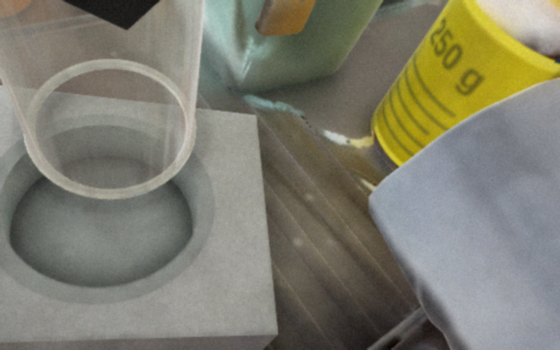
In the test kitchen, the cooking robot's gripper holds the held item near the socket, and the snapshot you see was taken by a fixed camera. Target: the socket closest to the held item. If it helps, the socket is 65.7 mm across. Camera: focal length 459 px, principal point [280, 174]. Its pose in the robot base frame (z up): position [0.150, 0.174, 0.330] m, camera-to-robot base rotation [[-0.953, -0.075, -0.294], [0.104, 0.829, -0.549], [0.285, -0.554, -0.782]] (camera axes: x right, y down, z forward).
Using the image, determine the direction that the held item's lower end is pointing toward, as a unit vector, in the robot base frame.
[-0.06, -0.14, -0.99]
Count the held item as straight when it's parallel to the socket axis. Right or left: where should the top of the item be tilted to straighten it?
right
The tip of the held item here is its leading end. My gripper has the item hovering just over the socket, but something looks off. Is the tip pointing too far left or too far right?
Too far right.
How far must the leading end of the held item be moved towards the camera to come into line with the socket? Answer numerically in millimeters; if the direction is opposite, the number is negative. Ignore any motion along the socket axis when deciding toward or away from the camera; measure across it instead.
28.2
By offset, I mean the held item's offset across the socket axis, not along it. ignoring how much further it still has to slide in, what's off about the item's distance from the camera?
it's too far
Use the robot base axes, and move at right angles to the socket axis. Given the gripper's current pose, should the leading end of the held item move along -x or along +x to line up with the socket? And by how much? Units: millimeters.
0.0 mm
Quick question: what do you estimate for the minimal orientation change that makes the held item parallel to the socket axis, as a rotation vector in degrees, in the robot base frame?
[8, -4, 0]
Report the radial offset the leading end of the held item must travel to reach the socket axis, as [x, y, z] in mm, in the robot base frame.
[0.0, 28.4, 0.0]
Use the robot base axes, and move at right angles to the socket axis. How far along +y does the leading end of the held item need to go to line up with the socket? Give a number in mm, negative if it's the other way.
28.4
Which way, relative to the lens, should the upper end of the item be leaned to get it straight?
Away from the lens
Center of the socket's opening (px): [106, 197]
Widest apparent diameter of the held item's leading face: 170 px
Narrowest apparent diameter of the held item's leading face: 137 px
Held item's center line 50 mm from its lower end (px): [101, 34]
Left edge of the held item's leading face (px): [25, 128]
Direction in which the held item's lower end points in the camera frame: [-0.24, 0.44, 0.87]
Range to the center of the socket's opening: 17.3 cm
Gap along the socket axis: 4.5 mm
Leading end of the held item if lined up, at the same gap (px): [106, 190]
